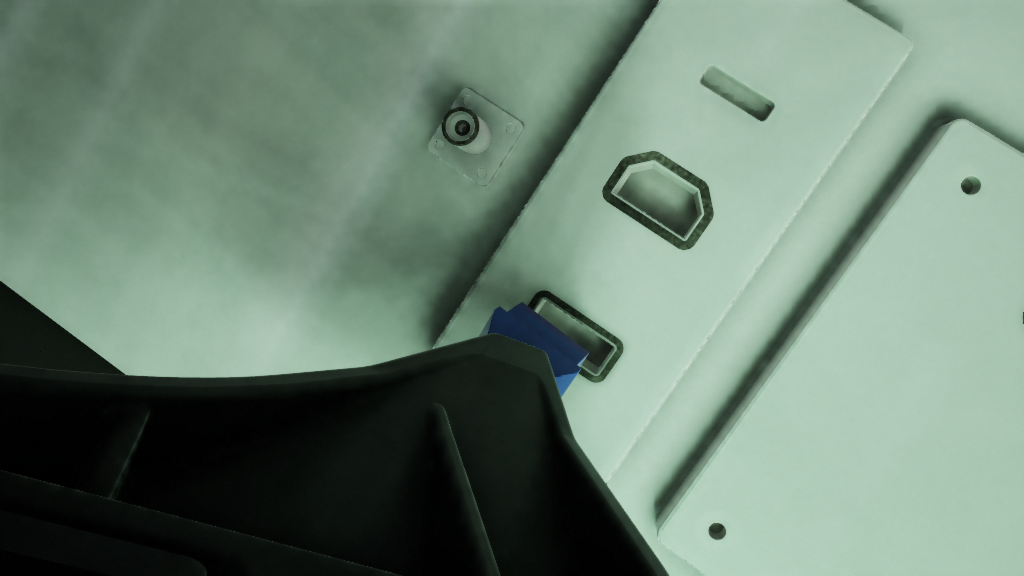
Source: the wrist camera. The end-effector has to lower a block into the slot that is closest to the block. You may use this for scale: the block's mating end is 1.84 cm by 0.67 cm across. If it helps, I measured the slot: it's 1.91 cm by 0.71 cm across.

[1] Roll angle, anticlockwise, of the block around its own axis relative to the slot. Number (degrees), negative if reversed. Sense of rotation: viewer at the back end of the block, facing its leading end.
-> -1
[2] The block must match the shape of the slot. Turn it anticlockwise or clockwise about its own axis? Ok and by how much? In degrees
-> anticlockwise, 1°
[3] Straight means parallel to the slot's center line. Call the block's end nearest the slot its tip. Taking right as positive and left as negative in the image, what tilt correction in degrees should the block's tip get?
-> -18°
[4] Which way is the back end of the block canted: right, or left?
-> It's canted left.
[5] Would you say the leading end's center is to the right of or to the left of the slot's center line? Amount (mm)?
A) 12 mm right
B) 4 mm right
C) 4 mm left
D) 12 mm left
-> C
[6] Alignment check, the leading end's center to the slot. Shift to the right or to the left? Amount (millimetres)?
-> right, 4 mm
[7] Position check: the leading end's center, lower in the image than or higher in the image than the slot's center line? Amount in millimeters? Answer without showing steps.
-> 0 mm
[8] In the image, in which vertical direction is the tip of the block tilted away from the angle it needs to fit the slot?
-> Up
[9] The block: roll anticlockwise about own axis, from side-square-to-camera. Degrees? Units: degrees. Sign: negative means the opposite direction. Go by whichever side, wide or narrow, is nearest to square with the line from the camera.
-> +16
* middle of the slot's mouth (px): (569, 336)
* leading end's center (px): (548, 337)
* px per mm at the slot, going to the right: 4.4
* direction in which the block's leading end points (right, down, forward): [0.45, -0.29, 0.84]
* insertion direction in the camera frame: [0.17, -0.04, 0.99]
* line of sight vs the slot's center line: 8°
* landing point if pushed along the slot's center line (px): (552, 334)
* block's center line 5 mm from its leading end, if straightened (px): (545, 340)
